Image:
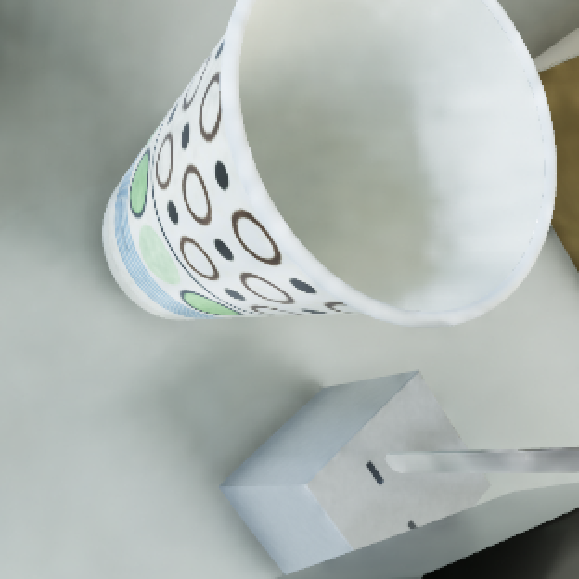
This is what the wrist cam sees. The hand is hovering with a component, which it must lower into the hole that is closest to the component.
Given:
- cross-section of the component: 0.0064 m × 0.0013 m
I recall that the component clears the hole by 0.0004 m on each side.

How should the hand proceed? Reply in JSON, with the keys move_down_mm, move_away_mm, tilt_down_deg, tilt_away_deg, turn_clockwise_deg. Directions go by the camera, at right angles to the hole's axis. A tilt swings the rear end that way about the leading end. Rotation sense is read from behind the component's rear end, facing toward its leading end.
{"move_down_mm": 2.7, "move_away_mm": -0.3, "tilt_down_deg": -2, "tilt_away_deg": -1, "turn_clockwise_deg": 1}
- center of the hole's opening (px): x=375, y=473
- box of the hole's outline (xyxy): [365, 459, 384, 486]
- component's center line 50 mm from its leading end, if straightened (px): x=524, y=452
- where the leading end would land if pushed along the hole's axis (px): x=375, y=462
